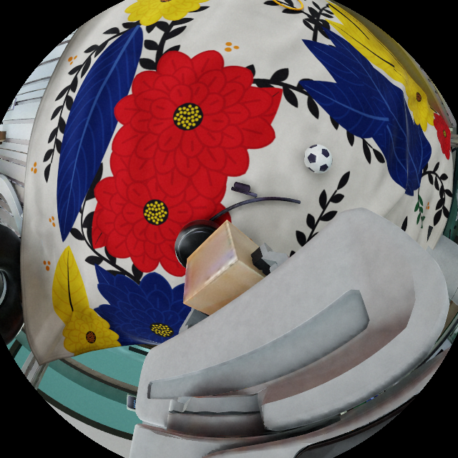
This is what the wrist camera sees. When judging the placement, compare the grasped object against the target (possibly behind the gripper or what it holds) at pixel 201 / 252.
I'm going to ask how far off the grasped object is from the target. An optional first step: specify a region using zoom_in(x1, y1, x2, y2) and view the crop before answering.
zoom_in(100, 180, 280, 360)
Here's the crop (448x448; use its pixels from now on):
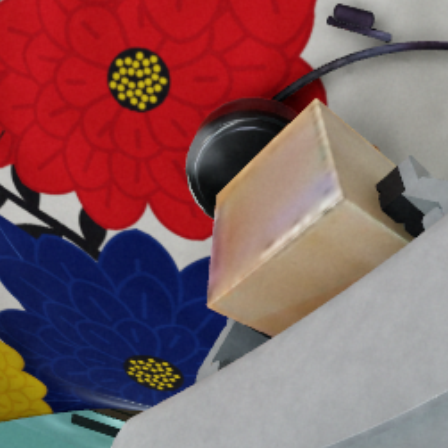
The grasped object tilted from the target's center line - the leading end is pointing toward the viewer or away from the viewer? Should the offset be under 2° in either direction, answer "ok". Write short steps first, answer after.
If it were straight, the grasped object would be seen about 30° from end-on
It's seen about 38° from end-on
Its back end leans 38 - 30 = 8° away from the viewer, so its leading end points toward the viewer
Final answer: Toward
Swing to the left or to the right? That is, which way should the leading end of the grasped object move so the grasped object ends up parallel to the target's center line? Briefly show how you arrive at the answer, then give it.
Leading end at (316, 188)
50 mm back along its center line: (335, 280)
If it were straight, that would be at (330, 265)
The difference has a component of 5.7 px to the right
At about 3.12 px/mm, that's 5.7 / 3.12 = 1.8 mm
Its back end leans asin(1.8 / 50) = 2° that way, so its leading end points to the left
Final answer: Right
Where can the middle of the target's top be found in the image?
(252, 179)
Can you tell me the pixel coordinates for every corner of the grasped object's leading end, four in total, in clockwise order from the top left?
(216, 194), (316, 97), (413, 179), (317, 257)
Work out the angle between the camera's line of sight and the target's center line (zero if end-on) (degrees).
29
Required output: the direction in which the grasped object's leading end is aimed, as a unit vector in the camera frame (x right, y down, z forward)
[-0.13, -0.48, 0.87]
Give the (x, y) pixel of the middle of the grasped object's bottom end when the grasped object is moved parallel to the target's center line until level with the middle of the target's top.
(314, 175)
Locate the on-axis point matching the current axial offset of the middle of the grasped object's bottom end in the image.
(250, 193)
